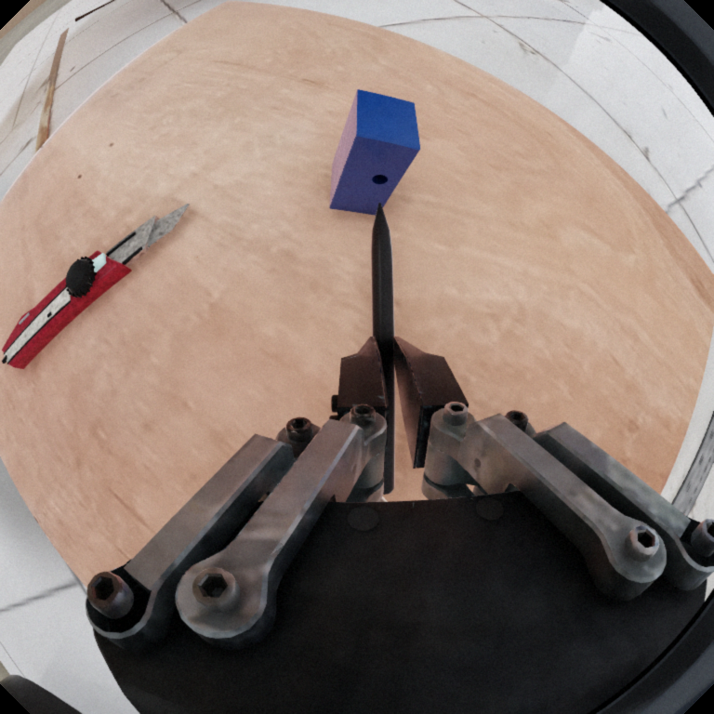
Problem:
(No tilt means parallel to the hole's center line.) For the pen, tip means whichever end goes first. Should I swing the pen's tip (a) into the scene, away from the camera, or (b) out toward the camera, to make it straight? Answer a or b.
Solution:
a

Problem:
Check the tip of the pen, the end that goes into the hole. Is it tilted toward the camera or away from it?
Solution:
Toward the camera

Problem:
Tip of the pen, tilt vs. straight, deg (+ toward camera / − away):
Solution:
6.8°

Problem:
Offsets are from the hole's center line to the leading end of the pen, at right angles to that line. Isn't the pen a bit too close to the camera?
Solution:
Yes

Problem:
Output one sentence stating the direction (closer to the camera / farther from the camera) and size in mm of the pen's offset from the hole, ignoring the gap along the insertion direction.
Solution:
The pen is 2 mm closer to the camera.
